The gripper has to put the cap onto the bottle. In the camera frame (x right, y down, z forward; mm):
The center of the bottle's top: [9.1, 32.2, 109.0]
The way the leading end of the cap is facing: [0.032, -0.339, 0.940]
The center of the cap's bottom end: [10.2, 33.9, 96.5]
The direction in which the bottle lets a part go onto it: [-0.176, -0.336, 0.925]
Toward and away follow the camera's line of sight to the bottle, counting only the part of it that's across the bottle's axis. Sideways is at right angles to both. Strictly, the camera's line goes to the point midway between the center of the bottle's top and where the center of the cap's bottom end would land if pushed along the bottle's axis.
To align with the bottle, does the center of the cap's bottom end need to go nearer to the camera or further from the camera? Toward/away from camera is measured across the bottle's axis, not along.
further

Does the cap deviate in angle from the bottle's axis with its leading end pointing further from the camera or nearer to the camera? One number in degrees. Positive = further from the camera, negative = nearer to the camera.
4

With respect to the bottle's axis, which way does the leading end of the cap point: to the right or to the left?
right
